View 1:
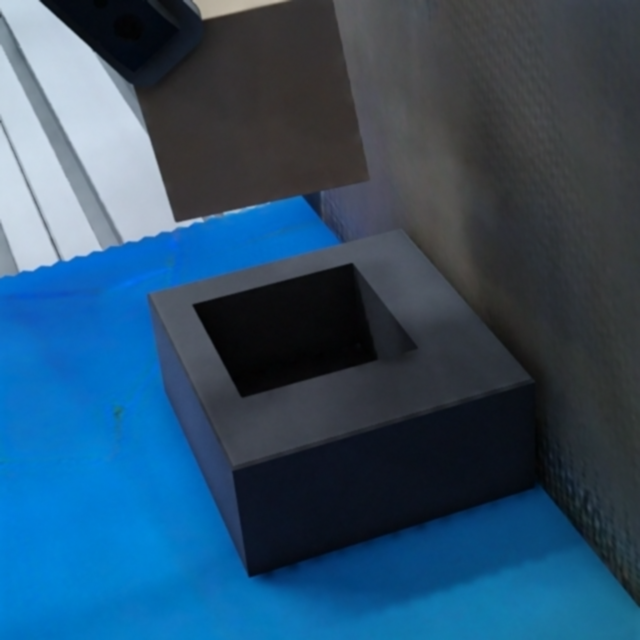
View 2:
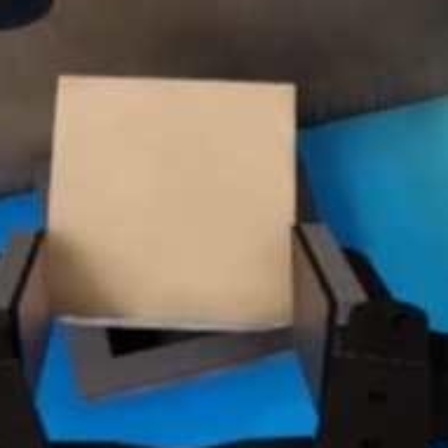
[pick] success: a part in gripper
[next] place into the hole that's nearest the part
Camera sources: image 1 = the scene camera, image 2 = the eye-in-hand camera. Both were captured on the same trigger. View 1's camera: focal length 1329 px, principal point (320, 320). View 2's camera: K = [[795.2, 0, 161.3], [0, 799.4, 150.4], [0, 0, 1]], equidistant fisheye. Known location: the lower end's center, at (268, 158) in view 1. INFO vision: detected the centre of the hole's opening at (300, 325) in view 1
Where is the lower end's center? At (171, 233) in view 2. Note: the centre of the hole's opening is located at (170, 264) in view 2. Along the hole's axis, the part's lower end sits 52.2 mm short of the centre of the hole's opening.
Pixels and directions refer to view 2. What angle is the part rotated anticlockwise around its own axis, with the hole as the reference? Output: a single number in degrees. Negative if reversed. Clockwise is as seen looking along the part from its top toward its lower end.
-15
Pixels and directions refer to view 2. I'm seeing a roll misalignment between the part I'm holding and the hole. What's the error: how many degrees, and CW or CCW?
15° CW
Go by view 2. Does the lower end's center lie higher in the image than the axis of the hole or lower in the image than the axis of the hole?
lower
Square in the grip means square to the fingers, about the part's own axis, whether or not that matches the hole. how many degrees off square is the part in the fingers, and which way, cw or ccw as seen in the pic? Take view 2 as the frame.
3° cw
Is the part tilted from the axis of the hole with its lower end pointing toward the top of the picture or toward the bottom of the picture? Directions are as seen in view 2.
up
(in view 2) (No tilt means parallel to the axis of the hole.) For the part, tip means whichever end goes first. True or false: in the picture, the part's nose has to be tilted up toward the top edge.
False
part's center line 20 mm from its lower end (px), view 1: (250, 88)
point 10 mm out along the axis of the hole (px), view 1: (297, 295)
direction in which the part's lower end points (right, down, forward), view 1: [0.20, 0.81, 0.54]
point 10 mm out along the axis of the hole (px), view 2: (170, 257)
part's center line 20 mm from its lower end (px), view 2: (171, 220)
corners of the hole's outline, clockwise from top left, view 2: (78, 208), (226, 175), (265, 321), (110, 358)
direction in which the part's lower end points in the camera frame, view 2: [0.01, 0.25, 0.97]
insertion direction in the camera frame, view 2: [0.00, 0.36, 0.93]
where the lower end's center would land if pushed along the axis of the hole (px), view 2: (168, 275)
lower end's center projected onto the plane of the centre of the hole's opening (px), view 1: (288, 326)
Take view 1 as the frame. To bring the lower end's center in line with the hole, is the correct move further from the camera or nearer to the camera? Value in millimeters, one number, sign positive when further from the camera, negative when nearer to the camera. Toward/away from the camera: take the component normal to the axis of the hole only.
-0.4
